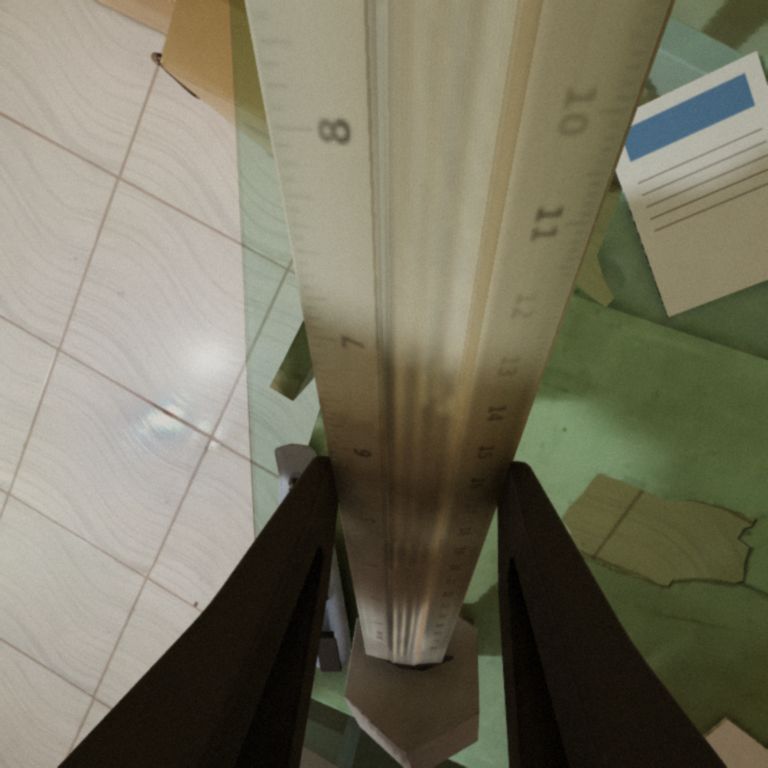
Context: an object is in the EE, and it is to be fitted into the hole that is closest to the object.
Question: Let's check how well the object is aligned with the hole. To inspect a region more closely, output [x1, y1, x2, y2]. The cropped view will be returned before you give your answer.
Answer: [290, 470, 550, 730]
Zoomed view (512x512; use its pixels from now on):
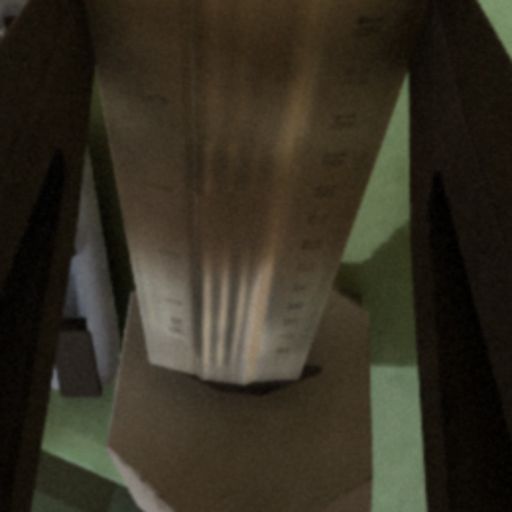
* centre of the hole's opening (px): x=241, y=376
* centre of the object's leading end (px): x=223, y=374
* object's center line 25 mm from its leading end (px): x=225, y=344
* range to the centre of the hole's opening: 23.8 cm
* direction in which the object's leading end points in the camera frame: [0.02, 0.67, 0.74]
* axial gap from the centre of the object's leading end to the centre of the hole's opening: 16.0 mm
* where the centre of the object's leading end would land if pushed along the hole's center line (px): x=230, y=400
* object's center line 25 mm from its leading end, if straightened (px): x=211, y=327

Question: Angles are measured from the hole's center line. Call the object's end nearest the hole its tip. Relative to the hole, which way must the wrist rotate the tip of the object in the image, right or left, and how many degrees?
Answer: Right, 4.2 degrees

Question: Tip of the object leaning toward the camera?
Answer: No

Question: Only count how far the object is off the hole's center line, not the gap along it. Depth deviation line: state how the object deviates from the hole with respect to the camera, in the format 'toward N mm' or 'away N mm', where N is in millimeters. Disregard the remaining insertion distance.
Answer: toward 4.0 mm

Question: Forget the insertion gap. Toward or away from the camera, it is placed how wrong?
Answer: Too much toward the camera
